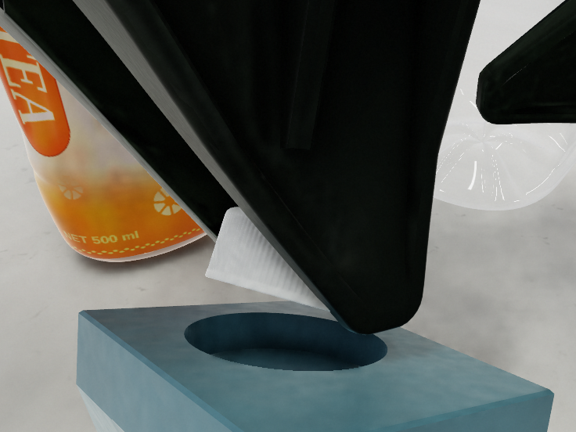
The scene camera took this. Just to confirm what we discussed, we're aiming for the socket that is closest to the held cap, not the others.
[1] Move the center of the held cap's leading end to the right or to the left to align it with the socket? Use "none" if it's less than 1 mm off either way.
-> none

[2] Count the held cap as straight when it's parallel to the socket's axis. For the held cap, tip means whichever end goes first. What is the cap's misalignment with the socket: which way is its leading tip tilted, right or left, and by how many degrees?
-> Left, 10 degrees

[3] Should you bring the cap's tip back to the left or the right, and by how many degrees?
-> The right, 10°

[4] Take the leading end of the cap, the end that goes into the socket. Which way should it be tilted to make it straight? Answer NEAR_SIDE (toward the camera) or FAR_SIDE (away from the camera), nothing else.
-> FAR_SIDE

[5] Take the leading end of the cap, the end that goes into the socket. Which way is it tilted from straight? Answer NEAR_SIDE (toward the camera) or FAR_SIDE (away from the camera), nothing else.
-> NEAR_SIDE

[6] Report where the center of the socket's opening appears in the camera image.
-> (289, 338)

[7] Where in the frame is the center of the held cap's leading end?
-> (292, 300)

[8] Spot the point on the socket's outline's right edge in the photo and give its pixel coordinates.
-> (387, 346)

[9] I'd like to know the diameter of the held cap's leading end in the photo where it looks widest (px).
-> 176

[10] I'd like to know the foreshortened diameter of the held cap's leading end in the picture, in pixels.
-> 2

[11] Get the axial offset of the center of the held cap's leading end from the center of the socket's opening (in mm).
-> 7

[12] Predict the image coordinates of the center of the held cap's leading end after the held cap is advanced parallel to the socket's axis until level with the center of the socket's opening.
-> (289, 336)
